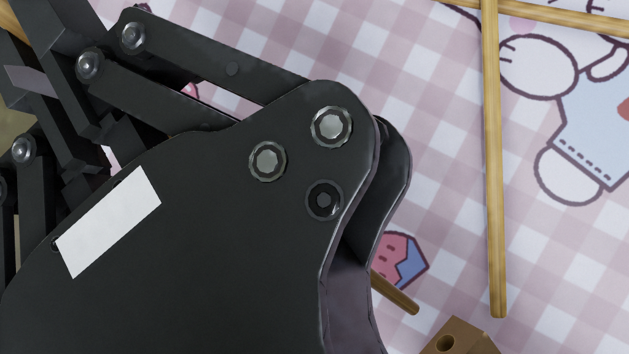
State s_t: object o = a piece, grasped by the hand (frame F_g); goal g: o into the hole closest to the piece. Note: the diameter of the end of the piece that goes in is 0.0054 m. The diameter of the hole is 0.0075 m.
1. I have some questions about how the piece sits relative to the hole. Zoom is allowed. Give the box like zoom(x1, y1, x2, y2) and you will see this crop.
zoom(340, 204, 490, 354)
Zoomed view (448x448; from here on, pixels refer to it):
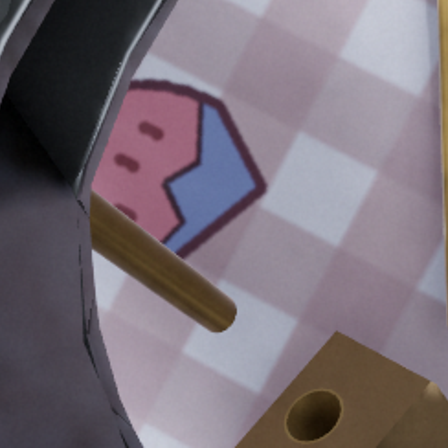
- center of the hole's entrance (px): (313, 415)
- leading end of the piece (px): (223, 316)
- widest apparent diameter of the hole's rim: 59 px
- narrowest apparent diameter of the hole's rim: 44 px
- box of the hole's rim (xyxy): [287, 390, 340, 441]
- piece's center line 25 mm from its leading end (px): (117, 238)
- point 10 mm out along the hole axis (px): (274, 366)
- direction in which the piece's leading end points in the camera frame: [0.61, 0.52, 0.60]
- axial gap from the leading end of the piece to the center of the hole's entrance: 15.1 mm
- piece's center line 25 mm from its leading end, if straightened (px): (119, 185)
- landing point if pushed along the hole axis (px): (281, 390)
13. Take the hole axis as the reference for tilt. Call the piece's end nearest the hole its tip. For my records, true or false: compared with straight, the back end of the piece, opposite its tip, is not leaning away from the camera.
True
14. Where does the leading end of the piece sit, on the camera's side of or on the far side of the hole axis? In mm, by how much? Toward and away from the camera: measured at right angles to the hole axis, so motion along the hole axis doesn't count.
far side, 7.1 mm
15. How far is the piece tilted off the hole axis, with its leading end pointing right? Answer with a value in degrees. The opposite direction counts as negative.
9.3
